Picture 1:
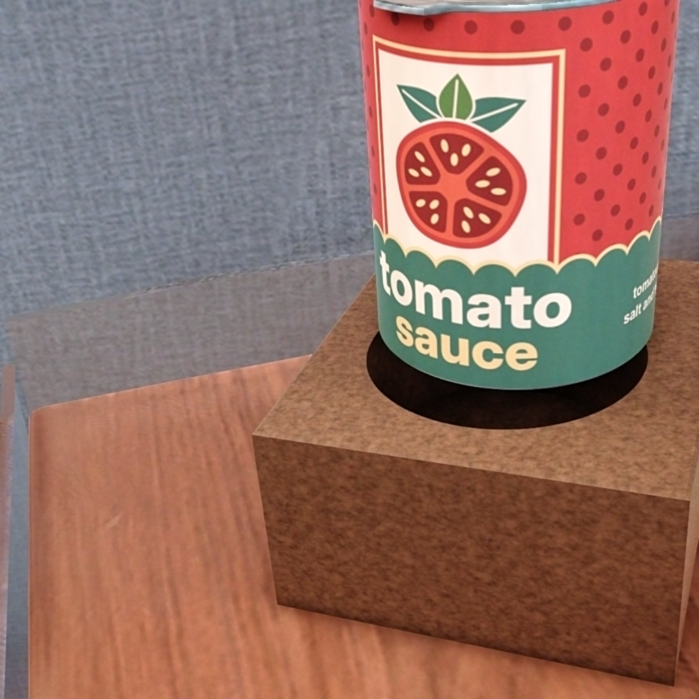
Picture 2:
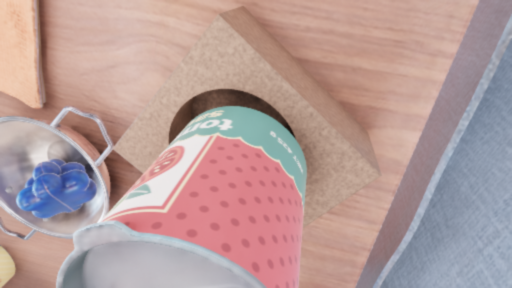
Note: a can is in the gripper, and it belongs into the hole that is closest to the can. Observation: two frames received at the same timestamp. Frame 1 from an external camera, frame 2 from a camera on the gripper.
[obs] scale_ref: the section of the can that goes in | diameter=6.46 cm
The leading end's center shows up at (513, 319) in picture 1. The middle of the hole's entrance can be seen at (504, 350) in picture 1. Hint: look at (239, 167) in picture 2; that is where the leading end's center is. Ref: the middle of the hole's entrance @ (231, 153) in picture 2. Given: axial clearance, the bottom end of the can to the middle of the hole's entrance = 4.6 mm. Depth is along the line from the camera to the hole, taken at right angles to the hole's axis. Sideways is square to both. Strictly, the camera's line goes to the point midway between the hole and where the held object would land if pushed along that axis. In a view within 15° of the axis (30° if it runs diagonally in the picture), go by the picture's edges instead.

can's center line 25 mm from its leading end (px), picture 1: (513, 222)
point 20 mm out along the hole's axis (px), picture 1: (502, 274)
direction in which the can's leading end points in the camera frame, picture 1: [0.07, 0.86, 0.50]
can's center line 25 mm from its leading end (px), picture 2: (226, 199)
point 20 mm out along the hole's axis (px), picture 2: (220, 174)
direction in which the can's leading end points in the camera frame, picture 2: [0.18, -0.46, 0.87]
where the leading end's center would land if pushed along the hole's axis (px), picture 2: (241, 163)
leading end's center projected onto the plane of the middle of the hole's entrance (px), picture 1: (513, 335)
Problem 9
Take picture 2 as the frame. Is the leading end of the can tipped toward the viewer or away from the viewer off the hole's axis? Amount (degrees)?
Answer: 1° toward
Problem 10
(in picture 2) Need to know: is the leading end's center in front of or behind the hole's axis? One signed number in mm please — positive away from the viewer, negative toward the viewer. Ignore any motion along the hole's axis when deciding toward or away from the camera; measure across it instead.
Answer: +2.8
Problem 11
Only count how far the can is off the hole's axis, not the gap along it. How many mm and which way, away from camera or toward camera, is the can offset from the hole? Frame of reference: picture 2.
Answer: 2.8 mm away from the camera.
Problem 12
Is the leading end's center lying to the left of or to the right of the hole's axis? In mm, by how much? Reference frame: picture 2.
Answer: 6.6 mm right
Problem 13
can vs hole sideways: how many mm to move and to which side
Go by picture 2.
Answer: 6.6 mm, left
